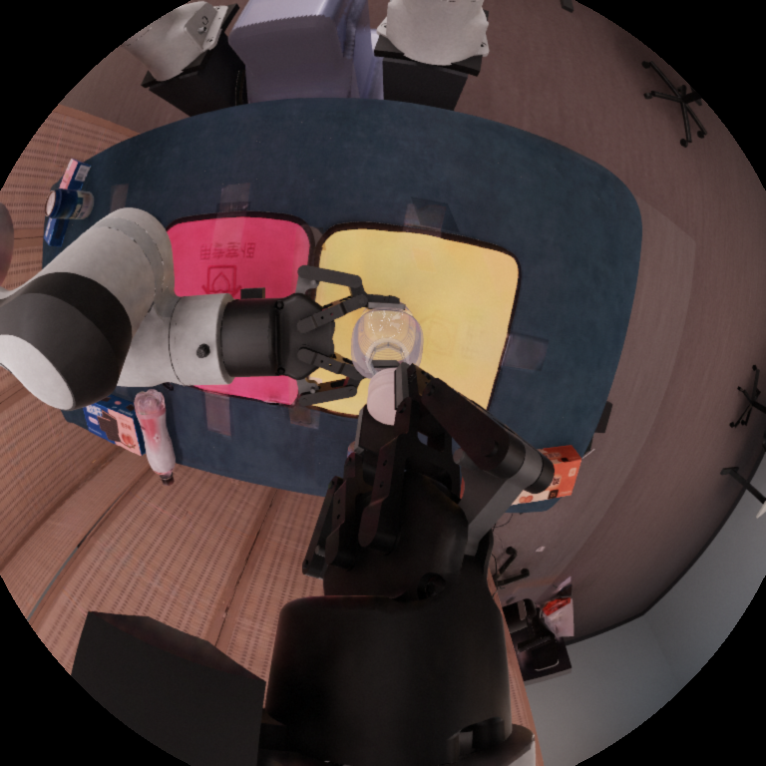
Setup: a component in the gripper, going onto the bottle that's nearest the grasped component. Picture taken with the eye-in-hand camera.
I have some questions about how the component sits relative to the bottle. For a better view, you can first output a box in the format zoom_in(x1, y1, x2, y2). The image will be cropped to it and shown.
zoom_in(310, 310, 440, 440)
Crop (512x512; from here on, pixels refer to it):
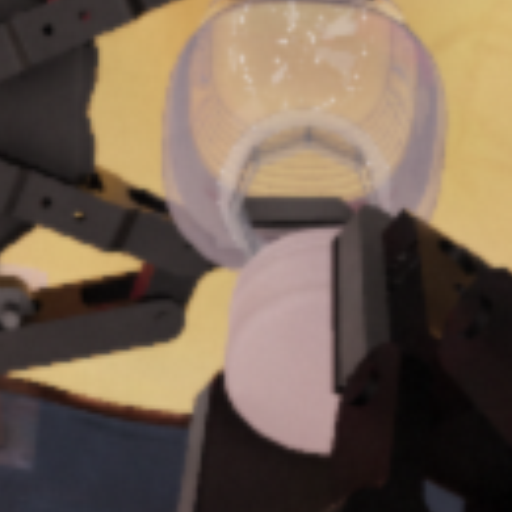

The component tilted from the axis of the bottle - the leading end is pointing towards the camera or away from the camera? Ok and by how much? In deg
Towards, 16°

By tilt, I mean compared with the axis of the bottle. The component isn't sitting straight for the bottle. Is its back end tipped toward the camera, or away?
Away

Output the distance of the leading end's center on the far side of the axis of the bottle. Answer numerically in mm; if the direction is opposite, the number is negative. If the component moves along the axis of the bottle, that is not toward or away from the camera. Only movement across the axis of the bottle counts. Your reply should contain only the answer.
+10.3
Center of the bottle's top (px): [305, 217]
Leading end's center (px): [330, 311]
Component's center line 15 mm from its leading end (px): [329, 372]
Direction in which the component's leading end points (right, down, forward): [0.04, -0.58, 0.81]
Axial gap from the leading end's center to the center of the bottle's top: 18.2 mm
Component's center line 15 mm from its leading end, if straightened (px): [332, 348]
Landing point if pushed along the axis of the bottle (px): [328, 273]
